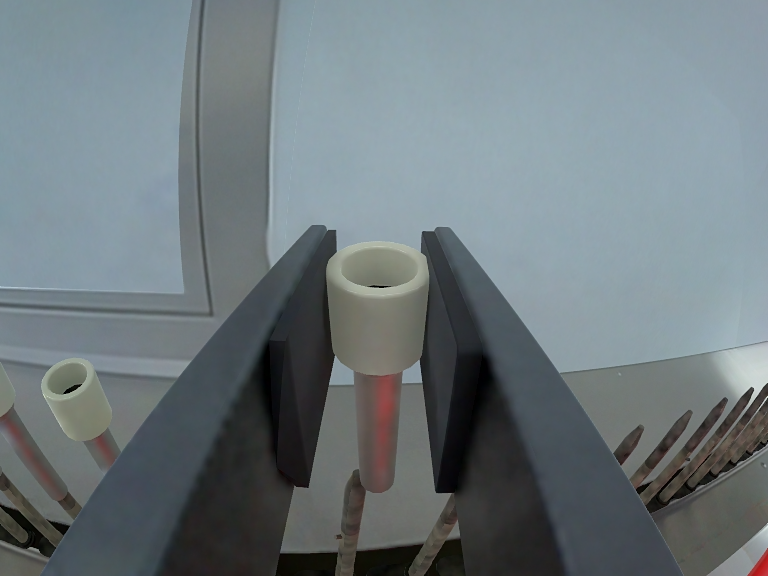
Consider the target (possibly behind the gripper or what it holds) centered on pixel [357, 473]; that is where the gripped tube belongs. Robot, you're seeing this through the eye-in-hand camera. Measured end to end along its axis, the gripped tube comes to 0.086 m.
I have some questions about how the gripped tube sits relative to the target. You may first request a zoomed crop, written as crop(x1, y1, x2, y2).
crop(290, 430, 430, 570)
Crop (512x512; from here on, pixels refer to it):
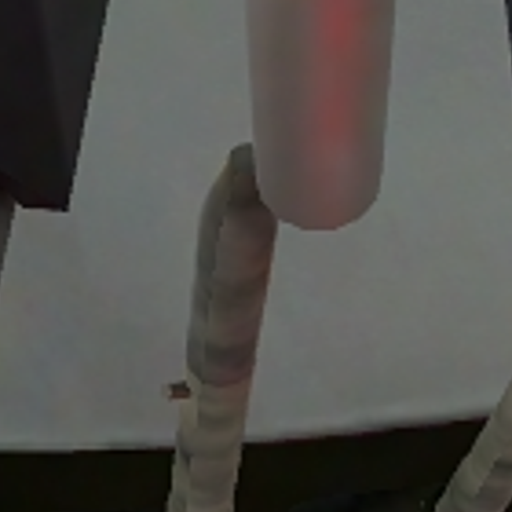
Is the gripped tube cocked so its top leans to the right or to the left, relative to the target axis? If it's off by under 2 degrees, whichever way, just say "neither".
Left
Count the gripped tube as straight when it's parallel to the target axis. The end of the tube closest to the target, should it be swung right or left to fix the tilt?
It should be swung left.
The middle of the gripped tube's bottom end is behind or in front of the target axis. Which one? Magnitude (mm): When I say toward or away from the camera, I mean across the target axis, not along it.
In front, 8 mm
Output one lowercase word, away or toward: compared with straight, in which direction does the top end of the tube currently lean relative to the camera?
toward
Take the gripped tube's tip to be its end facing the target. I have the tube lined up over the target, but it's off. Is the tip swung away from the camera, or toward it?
Away from the camera.
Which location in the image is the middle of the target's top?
(247, 158)
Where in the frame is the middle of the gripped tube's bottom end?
(318, 176)
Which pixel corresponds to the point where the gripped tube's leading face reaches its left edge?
(256, 169)
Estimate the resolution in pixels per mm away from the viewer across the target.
7.6
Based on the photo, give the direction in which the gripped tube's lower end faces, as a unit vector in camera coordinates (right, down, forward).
[-0.02, 0.83, 0.56]
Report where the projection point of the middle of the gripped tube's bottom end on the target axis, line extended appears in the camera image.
(255, 97)
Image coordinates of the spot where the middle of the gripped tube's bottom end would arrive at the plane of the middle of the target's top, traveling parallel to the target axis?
(306, 234)
